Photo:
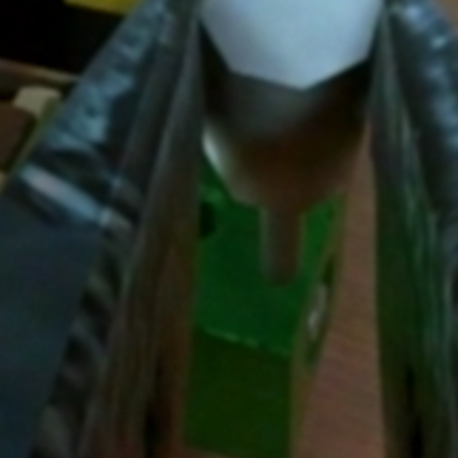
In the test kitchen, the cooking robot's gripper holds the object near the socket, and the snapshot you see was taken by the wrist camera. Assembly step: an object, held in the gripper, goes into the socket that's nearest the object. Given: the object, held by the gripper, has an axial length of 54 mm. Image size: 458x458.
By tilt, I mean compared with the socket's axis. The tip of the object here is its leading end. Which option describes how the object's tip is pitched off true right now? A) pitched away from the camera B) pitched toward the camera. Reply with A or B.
A
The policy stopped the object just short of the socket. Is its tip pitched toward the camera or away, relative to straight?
Its tip is pitched away from the camera.
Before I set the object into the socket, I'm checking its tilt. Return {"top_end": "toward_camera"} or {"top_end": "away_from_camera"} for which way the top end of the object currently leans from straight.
{"top_end": "toward_camera"}
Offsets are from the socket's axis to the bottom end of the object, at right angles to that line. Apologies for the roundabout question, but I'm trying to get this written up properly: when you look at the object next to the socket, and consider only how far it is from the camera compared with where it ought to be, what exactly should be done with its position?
Move it farther from the camera
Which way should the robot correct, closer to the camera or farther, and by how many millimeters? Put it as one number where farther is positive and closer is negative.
+10.6 mm
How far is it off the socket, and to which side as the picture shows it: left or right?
9.7 mm to the right
